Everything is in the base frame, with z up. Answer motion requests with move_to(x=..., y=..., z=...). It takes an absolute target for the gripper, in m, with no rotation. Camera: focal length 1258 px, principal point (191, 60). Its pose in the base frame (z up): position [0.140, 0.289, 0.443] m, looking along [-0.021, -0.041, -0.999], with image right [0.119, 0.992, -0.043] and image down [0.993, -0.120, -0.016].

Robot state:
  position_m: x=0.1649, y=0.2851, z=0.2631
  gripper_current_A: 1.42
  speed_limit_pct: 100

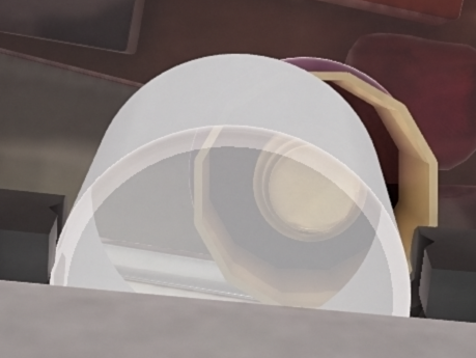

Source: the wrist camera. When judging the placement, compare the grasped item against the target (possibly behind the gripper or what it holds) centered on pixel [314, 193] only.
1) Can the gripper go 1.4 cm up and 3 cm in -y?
move_to(x=0.1649, y=0.2551, z=0.2771)

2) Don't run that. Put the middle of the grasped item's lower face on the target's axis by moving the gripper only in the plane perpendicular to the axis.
move_to(x=0.1667, y=0.2985, z=0.2631)
